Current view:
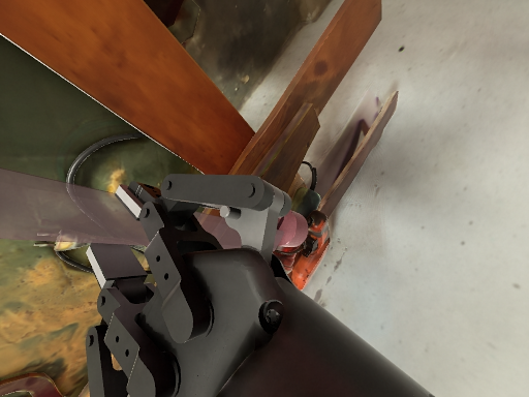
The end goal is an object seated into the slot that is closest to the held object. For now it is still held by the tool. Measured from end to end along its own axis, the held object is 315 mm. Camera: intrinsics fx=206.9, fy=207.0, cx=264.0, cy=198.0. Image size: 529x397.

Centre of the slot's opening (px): (278, 226)
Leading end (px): (279, 241)
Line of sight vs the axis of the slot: 30 degrees
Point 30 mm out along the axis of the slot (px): (268, 223)

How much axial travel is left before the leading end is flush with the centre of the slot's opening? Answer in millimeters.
Hard to tell from this far: probably 0 to 7 mm. A closer look would help.
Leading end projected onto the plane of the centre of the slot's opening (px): (279, 241)

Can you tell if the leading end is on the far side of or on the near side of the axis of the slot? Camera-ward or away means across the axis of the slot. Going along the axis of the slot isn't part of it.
Near side

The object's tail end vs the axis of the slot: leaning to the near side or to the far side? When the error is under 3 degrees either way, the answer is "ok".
ok
